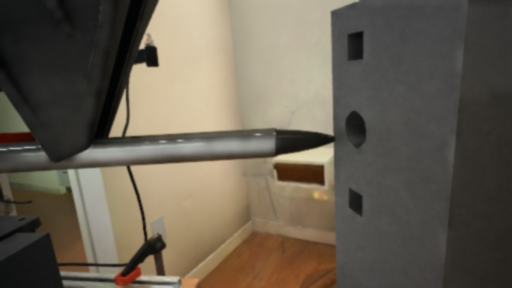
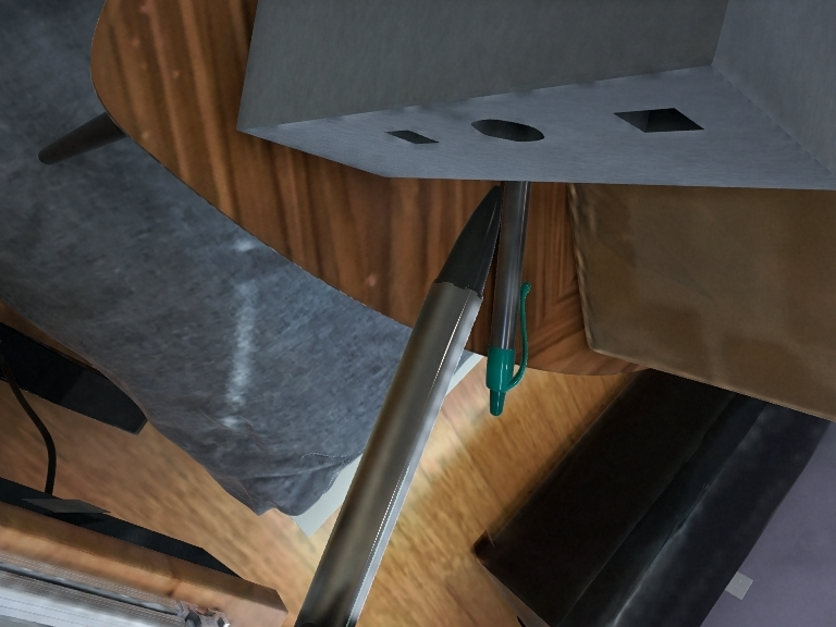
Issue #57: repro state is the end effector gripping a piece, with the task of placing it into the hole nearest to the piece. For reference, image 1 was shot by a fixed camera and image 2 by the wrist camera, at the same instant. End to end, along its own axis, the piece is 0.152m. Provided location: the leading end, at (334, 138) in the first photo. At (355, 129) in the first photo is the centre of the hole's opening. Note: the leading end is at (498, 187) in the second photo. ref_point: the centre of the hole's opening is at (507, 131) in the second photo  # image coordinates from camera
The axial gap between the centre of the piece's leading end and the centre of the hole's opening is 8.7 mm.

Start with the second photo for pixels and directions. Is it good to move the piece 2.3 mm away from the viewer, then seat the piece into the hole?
Not yet. That move goes the wrong way. Swing the piece's tail end 9° to the right and 12° away from the viewer, pivoting on its leading end. Move the piece 2.3 mm toward the viewer. Then guide it straight in.
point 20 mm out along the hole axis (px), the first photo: (298, 139)
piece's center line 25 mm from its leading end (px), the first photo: (255, 142)
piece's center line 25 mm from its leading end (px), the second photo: (444, 325)
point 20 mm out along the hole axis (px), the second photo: (480, 252)
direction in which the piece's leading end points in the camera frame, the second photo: [0.37, -0.92, 0.10]
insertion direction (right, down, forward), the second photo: [0.21, -0.97, -0.10]
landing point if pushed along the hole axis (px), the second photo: (509, 135)
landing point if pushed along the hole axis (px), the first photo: (358, 134)

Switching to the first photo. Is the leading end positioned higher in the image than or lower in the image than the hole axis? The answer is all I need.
lower

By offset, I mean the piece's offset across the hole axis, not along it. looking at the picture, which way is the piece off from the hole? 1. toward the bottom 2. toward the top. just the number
1
